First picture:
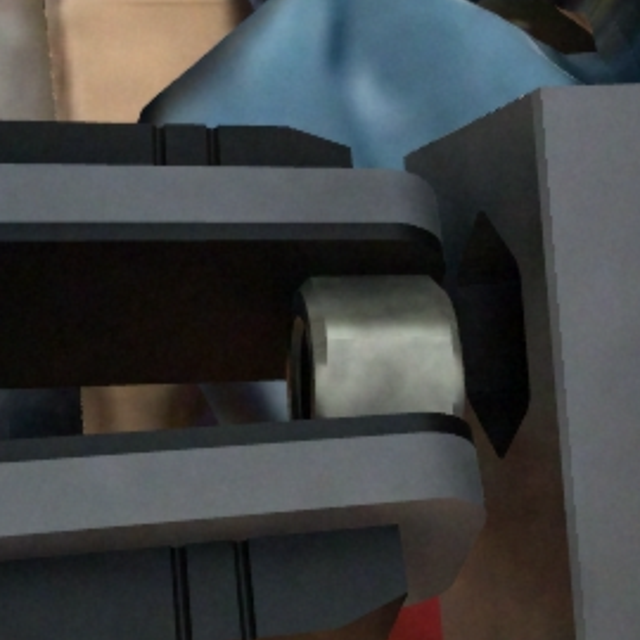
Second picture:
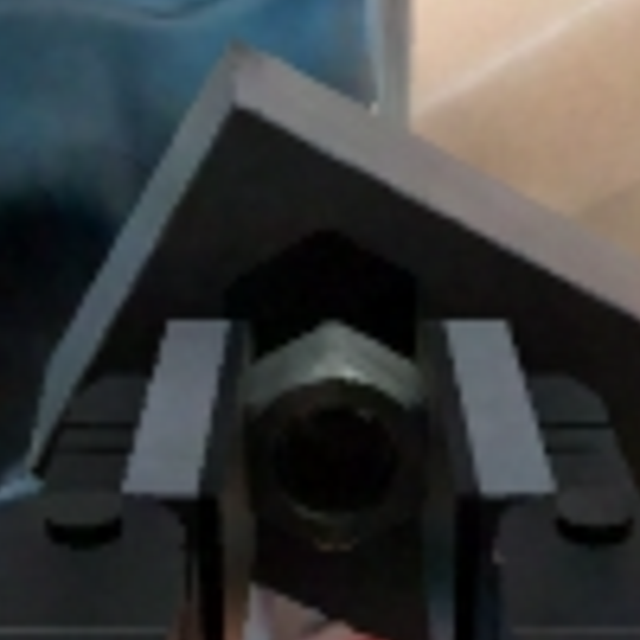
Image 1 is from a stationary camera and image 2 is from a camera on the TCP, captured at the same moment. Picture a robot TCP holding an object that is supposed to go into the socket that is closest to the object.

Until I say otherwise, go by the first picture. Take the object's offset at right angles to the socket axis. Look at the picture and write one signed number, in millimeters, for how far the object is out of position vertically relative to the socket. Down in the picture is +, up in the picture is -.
+3.1 mm
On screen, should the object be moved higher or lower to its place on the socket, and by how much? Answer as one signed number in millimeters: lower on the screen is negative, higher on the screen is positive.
+3.1 mm
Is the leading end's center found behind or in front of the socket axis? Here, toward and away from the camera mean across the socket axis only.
Behind
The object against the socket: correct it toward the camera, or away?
toward the camera
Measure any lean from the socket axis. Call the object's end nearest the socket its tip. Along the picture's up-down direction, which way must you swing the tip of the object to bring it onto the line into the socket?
Upward
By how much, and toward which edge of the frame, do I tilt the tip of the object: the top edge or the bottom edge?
3° toward the top edge
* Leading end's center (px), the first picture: (440, 379)
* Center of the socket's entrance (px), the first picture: (490, 334)
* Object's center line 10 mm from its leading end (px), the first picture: (313, 385)
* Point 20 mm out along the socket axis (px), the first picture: (225, 358)
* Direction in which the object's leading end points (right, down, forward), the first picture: [0.94, -0.02, 0.34]
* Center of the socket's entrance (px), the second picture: (324, 338)
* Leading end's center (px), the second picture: (333, 411)
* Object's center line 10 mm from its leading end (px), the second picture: (334, 457)
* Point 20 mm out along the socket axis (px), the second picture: (339, 430)
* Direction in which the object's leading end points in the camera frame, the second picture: [-0.03, -0.26, 0.96]
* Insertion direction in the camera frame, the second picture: [-0.09, -0.28, 0.96]
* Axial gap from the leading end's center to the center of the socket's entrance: 3.1 mm
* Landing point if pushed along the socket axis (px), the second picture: (331, 397)
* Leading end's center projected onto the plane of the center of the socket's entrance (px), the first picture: (477, 375)
